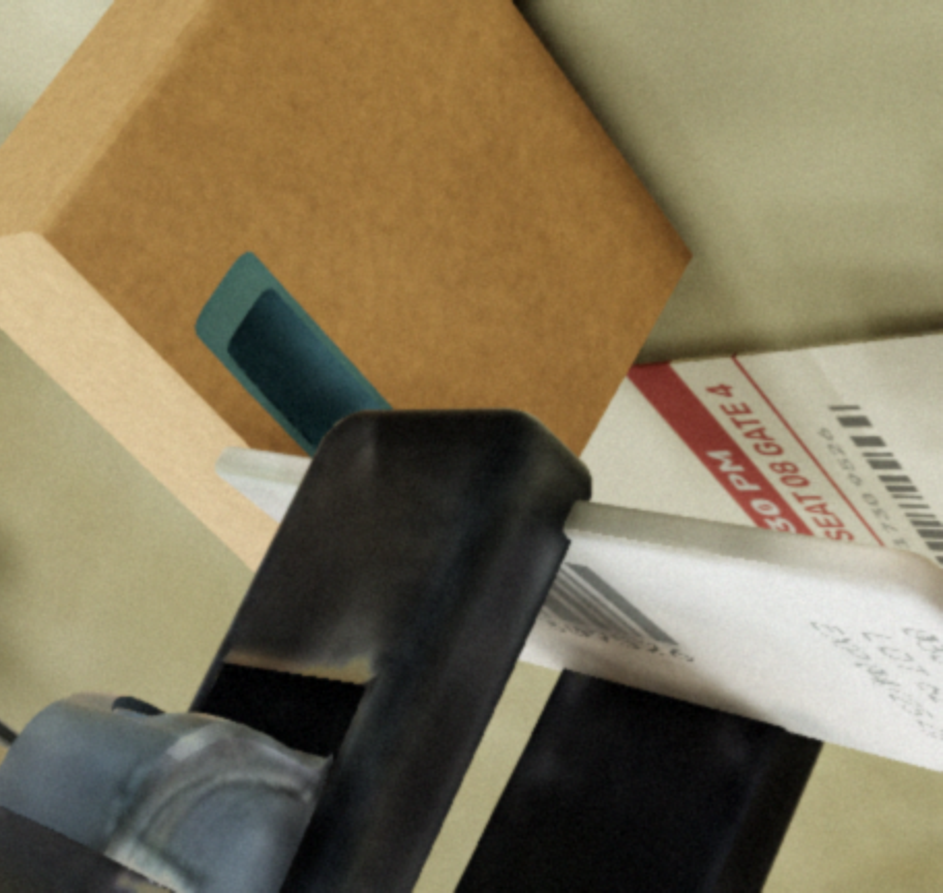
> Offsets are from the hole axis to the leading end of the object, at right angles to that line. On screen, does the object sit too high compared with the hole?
No
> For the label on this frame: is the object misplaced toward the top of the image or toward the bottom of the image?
Bottom
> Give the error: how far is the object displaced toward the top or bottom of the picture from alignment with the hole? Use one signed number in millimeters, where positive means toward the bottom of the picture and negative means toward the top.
+10.2 mm
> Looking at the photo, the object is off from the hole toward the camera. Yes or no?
Yes
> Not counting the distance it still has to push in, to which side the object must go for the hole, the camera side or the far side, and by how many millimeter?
To the far side, 8.4 mm.
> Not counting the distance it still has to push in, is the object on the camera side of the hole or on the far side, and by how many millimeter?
On the camera side, 8.4 mm.
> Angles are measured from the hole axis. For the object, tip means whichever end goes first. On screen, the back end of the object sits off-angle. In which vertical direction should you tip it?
Up
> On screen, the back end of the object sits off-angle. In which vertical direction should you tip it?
Up
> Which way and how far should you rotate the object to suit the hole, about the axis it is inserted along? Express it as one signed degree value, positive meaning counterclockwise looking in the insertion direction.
-6.0°
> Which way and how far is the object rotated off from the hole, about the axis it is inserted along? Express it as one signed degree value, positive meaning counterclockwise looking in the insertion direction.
+6.0°
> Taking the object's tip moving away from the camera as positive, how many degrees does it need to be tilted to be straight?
-1.8°
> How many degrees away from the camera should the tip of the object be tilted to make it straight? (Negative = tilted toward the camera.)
-1.8°
